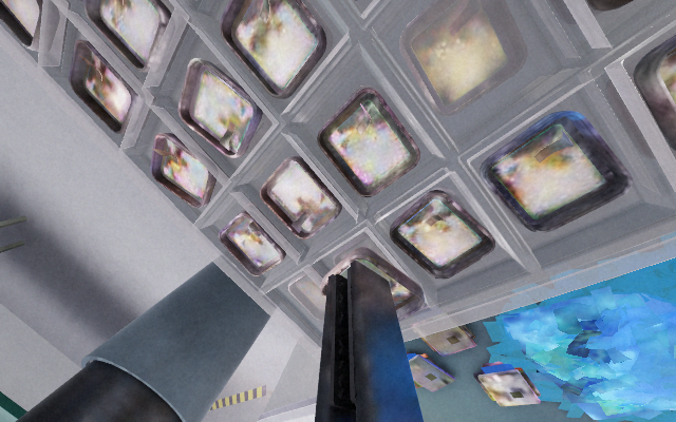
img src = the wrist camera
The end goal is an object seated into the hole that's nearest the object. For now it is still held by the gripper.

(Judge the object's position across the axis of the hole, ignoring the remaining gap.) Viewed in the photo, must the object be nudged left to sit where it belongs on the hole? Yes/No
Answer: Yes
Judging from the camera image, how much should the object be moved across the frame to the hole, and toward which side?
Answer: 2 mm toward the left
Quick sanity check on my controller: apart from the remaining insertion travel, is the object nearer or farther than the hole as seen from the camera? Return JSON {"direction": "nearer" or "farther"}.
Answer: {"direction": "nearer"}
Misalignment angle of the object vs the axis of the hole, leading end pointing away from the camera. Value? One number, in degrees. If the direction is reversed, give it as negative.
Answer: -5
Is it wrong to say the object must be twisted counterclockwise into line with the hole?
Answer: Yes
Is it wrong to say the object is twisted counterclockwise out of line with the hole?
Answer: No
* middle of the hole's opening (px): (366, 286)
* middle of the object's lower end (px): (371, 284)
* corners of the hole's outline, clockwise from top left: (307, 266), (364, 230), (431, 309), (367, 331)
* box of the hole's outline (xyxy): [307, 230, 431, 331]
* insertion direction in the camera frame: [0.26, -0.39, 0.88]
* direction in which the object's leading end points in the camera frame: [0.19, -0.48, 0.86]
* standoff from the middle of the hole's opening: 0.014 m
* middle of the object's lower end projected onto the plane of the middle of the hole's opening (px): (373, 268)
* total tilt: 7°
